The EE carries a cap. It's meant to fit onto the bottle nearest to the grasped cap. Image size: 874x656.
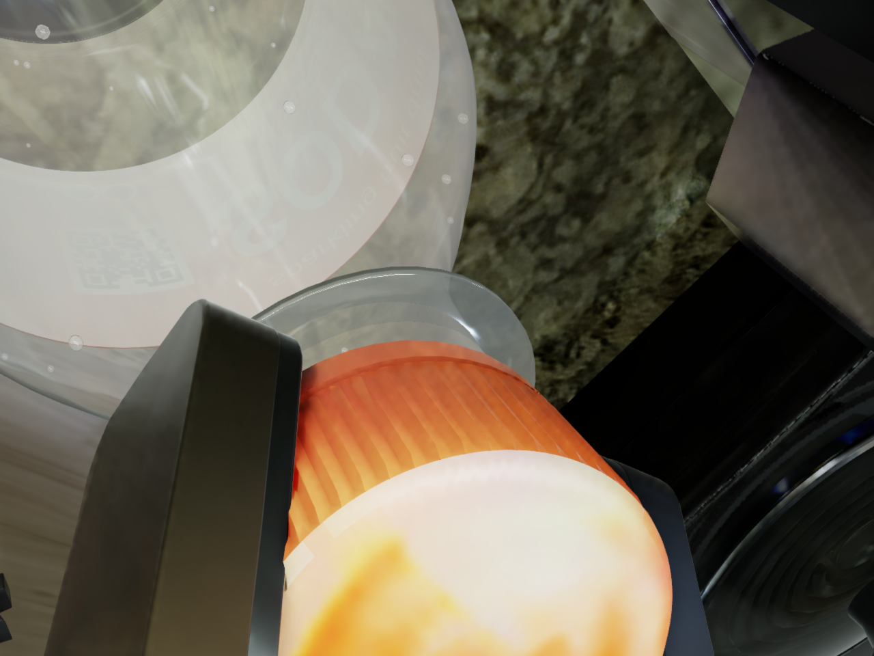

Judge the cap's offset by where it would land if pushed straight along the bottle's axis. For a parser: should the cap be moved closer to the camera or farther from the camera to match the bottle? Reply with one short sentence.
It should be moved farther from the camera.

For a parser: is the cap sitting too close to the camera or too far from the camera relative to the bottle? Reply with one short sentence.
It is too close to the camera.

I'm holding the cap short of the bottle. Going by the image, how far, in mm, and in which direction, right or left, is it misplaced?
0.8 mm, left

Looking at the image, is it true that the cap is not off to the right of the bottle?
Yes

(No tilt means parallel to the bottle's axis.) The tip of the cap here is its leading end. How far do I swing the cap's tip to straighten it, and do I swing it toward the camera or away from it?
19.1°, toward the camera

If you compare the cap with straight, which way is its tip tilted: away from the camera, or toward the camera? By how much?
Away from the camera, 19.1 degrees
